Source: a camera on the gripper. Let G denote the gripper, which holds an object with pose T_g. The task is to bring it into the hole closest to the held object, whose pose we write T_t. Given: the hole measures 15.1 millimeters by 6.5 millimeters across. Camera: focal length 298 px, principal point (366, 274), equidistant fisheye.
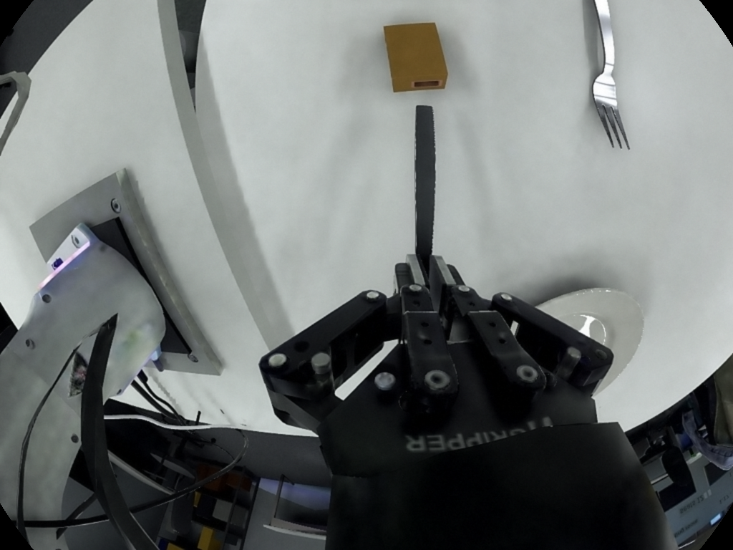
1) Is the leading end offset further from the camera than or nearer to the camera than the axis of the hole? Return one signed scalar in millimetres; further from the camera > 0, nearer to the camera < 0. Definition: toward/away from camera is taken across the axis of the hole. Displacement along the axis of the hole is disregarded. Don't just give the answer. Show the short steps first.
Leading end at (424, 106), hole at (426, 83)
Gap along the axis ≈ 14.1 mm
Pushed straight in, it lands at (420, 86)
Its miss has a component of 2.3 px further from the camera
Scale that way ≈ 0.78 px/mm
Offset = 2.3 / 0.78 = 2.9 mm
So: 2.9
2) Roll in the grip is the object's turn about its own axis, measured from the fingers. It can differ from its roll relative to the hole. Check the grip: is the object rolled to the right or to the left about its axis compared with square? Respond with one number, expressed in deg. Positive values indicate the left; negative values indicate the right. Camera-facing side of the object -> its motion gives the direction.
3
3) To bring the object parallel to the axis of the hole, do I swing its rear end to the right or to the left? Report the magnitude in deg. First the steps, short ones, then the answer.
Leading end at (424, 106)
50 mm back along its center line: (425, 186)
If it were straight, that would be at (435, 186)
The difference has a component of 10.1 px to the left
At about 1.77 px/mm, that's 10.1 / 1.77 = 5.7 mm
Its rear end leans asin(5.7 / 50) = 7° that way, so its leading end points to the right
So: right, 7 deg
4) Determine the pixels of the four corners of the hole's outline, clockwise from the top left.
(414, 82), (439, 80), (438, 85), (414, 87)
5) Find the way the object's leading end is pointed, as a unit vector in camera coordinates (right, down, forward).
[0.02, -0.99, -0.11]
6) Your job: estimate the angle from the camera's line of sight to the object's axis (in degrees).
63 deg
